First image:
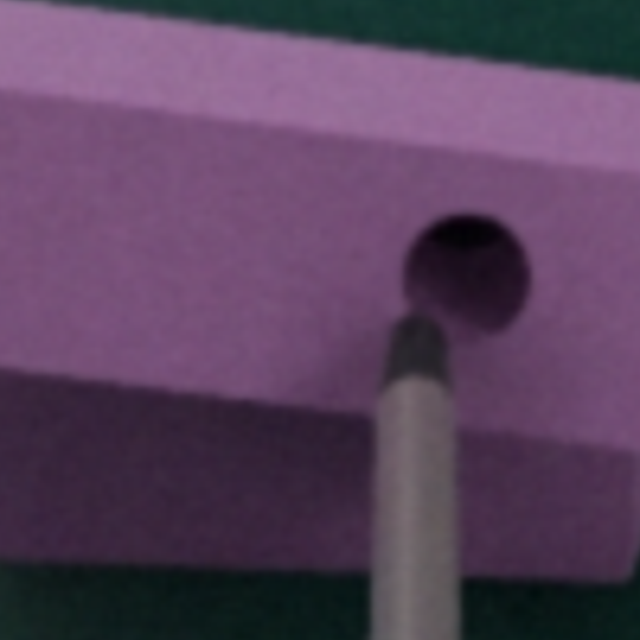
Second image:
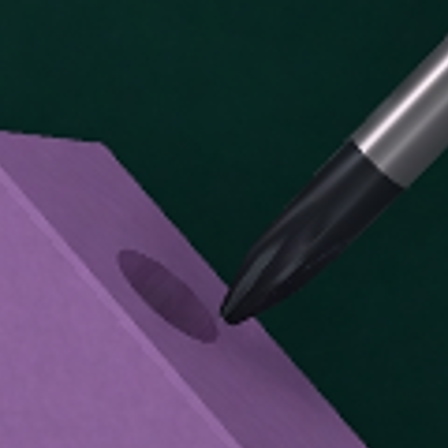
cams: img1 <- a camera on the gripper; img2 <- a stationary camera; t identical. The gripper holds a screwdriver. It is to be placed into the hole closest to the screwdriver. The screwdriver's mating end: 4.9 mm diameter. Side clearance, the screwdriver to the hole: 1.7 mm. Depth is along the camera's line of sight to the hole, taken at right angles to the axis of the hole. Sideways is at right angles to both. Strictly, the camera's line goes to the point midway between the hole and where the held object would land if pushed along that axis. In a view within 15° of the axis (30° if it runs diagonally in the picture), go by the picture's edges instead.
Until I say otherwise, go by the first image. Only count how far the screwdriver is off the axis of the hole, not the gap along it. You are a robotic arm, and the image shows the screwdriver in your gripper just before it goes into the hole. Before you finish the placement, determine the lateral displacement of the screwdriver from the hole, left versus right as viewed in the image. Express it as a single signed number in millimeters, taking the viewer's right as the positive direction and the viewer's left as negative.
-3 mm

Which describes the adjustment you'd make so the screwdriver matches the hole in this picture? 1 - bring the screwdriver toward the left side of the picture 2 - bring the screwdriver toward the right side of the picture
2

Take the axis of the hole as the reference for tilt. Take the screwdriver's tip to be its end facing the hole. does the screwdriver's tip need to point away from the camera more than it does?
yes

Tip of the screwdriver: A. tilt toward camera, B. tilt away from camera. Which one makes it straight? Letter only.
B

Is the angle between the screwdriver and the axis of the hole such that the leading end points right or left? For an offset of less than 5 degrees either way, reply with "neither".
neither

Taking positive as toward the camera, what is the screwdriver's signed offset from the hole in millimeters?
-2 mm

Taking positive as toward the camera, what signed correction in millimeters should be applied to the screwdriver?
+2 mm
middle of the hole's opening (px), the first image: [466, 278]
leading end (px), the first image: [416, 320]
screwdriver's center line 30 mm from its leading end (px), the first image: [410, 530]
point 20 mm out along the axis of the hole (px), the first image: [469, 367]
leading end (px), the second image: [225, 319]
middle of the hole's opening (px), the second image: [168, 295]
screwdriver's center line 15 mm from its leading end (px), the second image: [391, 151]
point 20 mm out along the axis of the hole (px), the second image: [375, 67]
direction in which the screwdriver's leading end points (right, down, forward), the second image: [-0.67, 0.70, 0.24]
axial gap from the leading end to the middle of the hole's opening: 1 mm
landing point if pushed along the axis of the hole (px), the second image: [217, 329]
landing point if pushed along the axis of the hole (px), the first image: [416, 317]

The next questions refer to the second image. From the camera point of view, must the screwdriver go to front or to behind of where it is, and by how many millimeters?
To front, 2 mm

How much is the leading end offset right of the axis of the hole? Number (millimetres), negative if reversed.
4

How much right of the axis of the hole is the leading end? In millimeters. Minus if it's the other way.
4

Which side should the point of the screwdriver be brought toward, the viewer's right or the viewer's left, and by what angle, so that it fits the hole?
The viewer's right, 2°
